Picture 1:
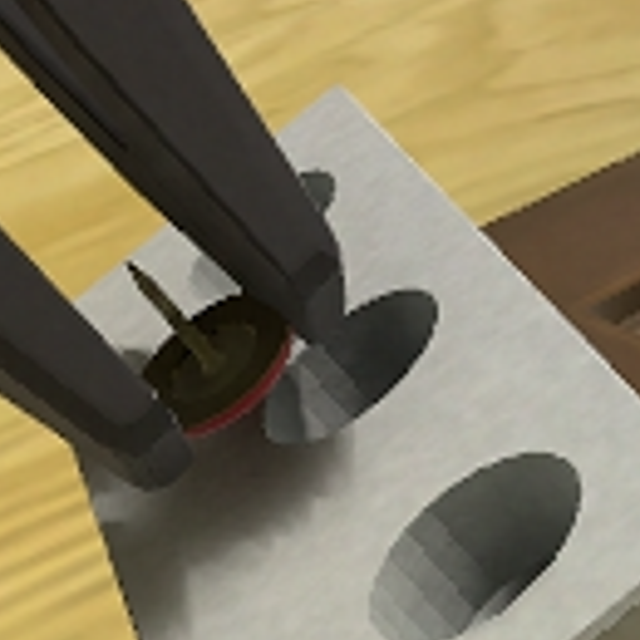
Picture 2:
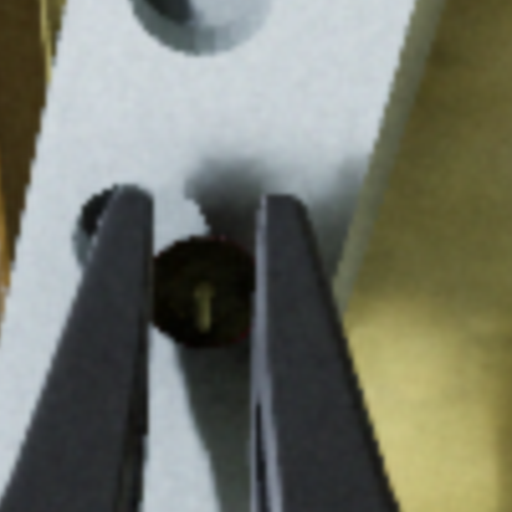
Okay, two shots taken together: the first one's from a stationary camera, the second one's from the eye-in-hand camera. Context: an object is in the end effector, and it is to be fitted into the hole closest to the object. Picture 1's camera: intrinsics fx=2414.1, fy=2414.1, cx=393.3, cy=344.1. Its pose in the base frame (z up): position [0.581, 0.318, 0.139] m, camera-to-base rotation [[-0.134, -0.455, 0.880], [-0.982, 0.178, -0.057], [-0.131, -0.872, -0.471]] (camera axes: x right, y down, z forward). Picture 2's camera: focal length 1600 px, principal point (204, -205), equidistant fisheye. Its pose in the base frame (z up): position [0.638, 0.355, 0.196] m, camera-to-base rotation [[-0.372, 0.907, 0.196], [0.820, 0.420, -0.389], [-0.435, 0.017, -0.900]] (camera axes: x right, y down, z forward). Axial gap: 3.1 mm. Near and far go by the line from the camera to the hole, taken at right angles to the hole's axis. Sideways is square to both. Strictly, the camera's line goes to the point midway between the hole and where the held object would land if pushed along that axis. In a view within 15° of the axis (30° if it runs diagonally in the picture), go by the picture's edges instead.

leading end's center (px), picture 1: (234, 387)
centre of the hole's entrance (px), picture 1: (349, 365)
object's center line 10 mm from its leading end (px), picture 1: (135, 271)
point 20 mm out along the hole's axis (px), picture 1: (132, 111)
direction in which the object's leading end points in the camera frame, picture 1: [0.52, 0.66, 0.55]
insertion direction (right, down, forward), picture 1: [0.58, 0.69, 0.42]
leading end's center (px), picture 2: (203, 282)
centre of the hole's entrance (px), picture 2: (141, 243)
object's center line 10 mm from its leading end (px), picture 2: (203, 328)
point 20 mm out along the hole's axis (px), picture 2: (132, 366)
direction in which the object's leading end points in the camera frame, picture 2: [0.00, -0.09, 1.00]
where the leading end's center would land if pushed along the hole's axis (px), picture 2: (204, 265)
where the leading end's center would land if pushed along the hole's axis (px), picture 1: (266, 423)
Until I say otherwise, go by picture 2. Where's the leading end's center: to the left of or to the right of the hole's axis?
right
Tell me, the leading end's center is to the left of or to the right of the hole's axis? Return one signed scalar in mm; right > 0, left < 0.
6
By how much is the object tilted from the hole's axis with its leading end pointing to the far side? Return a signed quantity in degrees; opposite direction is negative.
8
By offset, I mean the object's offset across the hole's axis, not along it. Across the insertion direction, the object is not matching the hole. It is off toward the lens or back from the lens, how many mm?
Back from the lens, 2 mm.
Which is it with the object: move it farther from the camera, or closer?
Move it closer to the camera, 2 mm.
